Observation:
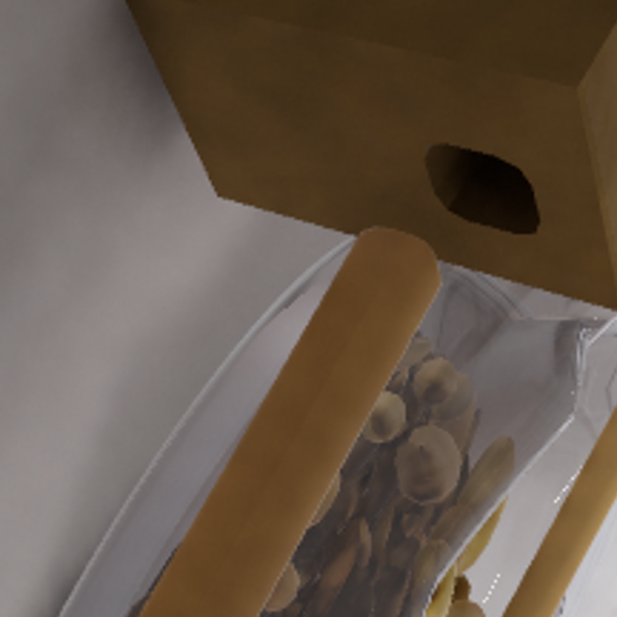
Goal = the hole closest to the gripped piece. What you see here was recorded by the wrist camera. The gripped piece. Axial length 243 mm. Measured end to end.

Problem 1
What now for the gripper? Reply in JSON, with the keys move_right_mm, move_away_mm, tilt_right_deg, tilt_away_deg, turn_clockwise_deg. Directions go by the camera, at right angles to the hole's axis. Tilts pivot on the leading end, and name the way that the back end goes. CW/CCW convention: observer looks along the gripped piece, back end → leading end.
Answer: {"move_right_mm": 2.7, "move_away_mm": 1.9, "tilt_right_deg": -2, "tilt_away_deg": -2, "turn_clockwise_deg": 0}
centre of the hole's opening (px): [481, 189]
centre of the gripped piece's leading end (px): [406, 250]
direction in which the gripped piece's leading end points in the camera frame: [0.48, -0.82, 0.31]
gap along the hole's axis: 9.6 mm
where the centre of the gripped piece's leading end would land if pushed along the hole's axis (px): [460, 163]
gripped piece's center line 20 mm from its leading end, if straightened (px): [285, 445]
